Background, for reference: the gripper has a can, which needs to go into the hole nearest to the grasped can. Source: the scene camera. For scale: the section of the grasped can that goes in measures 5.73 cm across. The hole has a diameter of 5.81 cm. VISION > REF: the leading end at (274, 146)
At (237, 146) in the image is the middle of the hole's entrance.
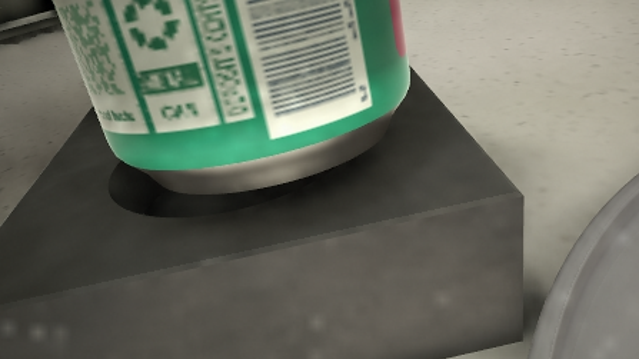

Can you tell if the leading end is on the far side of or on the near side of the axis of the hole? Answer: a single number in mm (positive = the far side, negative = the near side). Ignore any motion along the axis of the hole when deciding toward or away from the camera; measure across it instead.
-16.8
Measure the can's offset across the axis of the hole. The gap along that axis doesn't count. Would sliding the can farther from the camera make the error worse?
No
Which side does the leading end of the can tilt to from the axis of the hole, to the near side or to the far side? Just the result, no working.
Near side
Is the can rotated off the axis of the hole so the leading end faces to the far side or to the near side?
Near side
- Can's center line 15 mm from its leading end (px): (254, 72)
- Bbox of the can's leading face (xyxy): [155, 109, 391, 198]
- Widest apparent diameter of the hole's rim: 262 px
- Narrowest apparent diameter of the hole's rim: 102 px
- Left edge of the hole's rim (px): (109, 179)
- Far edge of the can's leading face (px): (263, 120)
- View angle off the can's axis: 74 degrees
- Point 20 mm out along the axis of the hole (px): (211, 61)
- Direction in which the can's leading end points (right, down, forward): [0.19, 0.89, 0.41]
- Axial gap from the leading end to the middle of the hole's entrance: 5.0 mm
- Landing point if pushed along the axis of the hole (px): (279, 168)
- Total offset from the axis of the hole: 18.4 mm
